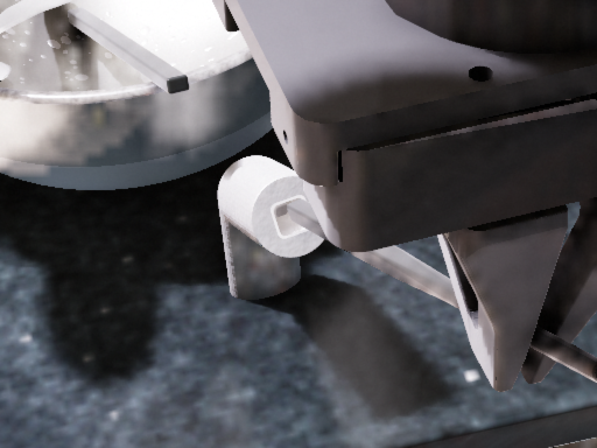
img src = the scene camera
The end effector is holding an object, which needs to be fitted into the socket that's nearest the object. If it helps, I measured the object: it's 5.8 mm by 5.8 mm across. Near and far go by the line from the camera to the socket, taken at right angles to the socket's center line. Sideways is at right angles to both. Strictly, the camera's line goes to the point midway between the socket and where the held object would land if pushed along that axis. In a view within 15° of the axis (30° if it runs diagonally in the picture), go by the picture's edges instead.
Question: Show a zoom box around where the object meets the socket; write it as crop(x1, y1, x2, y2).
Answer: crop(220, 140, 340, 260)
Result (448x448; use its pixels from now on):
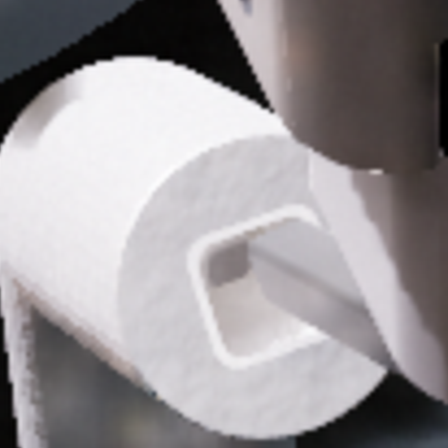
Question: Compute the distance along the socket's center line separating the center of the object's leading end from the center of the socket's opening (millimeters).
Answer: 12 mm
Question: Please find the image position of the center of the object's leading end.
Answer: (286, 260)
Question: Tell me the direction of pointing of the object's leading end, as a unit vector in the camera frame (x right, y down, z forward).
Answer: [-0.23, -0.13, 0.97]
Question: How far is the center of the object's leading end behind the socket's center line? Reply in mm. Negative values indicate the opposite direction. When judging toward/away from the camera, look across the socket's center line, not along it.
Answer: -3
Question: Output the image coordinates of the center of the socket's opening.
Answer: (266, 286)
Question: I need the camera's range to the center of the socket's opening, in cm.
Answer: 58.4 cm
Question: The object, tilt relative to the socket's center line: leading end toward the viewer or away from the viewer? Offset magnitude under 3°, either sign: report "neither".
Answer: neither
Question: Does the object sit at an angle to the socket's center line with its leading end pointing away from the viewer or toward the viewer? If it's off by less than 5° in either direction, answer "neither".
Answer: neither
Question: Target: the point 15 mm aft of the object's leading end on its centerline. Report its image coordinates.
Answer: (330, 284)
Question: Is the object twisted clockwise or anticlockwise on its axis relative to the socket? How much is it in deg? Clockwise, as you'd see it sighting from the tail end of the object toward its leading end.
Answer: Anticlockwise, 5°
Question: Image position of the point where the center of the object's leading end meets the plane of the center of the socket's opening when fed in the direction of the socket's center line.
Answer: (253, 240)
